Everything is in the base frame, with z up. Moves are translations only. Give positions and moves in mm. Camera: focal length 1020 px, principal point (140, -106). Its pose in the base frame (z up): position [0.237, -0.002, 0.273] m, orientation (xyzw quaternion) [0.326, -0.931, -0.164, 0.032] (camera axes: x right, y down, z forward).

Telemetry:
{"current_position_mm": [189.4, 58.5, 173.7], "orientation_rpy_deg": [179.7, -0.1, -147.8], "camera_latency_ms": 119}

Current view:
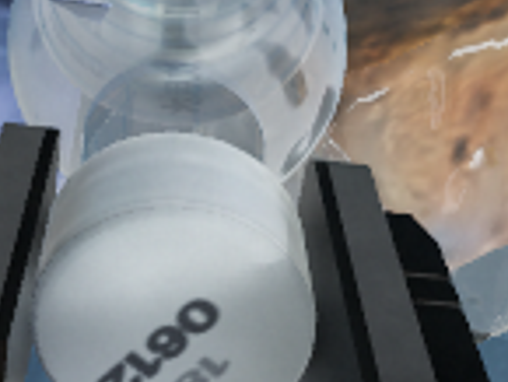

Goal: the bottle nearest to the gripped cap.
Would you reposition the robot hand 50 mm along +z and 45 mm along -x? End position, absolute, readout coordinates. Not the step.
[144.4, 58.5, 223.7]
